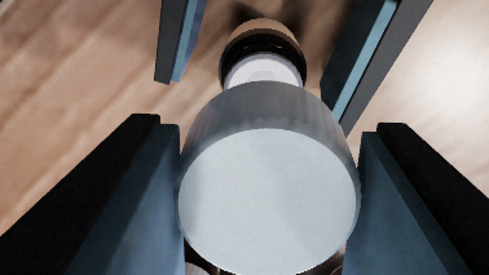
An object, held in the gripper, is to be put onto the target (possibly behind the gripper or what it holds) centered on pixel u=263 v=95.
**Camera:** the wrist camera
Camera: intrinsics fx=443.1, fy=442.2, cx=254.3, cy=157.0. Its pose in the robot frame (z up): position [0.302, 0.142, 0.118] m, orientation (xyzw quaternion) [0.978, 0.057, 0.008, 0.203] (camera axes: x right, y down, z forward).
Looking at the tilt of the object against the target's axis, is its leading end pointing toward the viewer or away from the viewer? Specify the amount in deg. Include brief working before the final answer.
If it were straight, the object would be seen about 23° from end-on
It's seen about 27° from end-on
Its rear end leans 27 - 23 = 4° away from the viewer, so its leading end points toward the viewer
=> 4 degrees toward
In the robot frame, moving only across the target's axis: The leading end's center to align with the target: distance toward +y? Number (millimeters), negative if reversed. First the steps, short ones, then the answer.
Move to the right ≈ 0.2 mm, along [0.99, 0.16, 0.00]
Move away from the viewer ≈ -2.1 mm, along [0.16, -0.99, 0.00]
y: 0.2 × 0.16 + -2.1 × -0.99 = 2.1 mm
=> 2.1
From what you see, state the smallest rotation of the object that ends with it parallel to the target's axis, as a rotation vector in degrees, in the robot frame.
[-4, 0, 0]
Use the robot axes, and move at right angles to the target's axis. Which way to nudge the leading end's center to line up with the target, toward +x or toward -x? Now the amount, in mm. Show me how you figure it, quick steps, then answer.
Move to the right ≈ 0.2 mm, along [0.99, 0.16, 0.00]
Move away from the viewer ≈ -2.1 mm, along [0.16, -0.99, 0.00]
x: 0.2 × 0.99 + -2.1 × 0.16 = -0.1 mm
=> 0.1 mm -x
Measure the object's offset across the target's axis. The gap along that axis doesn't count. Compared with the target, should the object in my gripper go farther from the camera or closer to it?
It should go closer to the camera.
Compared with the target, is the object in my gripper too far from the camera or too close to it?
It's too far from the camera.
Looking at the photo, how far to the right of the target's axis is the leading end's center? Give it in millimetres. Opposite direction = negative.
-0.2
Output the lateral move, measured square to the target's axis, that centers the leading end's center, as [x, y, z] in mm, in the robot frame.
[-0.2, 2.1, 0.0]
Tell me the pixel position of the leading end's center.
(265, 157)
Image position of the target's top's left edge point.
(226, 97)
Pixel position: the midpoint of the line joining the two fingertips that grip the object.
(264, 210)
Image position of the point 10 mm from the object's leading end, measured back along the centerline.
(266, 187)
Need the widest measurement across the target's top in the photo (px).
73
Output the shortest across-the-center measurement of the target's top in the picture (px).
70
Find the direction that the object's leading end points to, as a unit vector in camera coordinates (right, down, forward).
[0.01, -0.46, 0.89]
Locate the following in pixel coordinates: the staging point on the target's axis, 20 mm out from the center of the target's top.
(264, 123)
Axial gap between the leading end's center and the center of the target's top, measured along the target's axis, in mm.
31.4 mm
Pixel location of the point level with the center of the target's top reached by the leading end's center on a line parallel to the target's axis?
(263, 104)
